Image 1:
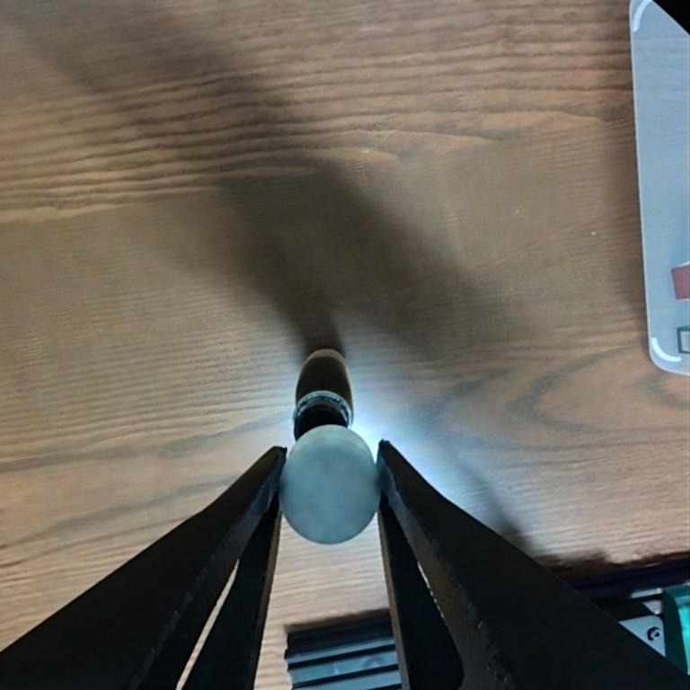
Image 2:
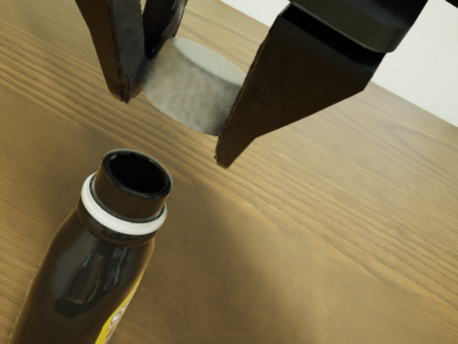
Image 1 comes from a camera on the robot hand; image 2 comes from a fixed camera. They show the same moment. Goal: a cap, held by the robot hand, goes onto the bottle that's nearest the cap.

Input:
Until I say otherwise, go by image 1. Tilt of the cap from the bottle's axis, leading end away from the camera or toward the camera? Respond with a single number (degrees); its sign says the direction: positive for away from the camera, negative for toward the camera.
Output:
11

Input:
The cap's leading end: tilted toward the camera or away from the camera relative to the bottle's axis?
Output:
away

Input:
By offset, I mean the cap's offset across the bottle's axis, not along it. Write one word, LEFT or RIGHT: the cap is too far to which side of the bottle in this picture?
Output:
RIGHT

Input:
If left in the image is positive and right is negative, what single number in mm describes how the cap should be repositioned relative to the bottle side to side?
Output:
+5.3 mm
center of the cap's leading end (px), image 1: [330, 470]
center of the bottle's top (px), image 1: [320, 431]
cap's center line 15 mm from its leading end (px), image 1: [330, 490]
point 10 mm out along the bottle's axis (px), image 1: [319, 442]
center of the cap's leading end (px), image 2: [186, 108]
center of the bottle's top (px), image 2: [138, 171]
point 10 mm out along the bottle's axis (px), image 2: [149, 148]
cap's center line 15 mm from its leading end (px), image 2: [210, 64]
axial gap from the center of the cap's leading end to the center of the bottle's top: 29.6 mm
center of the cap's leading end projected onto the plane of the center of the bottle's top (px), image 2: [151, 181]
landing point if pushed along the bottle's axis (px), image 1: [332, 432]

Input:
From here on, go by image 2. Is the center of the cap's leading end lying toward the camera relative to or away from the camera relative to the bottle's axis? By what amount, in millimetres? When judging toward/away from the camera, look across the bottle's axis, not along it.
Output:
toward, 1.6 mm
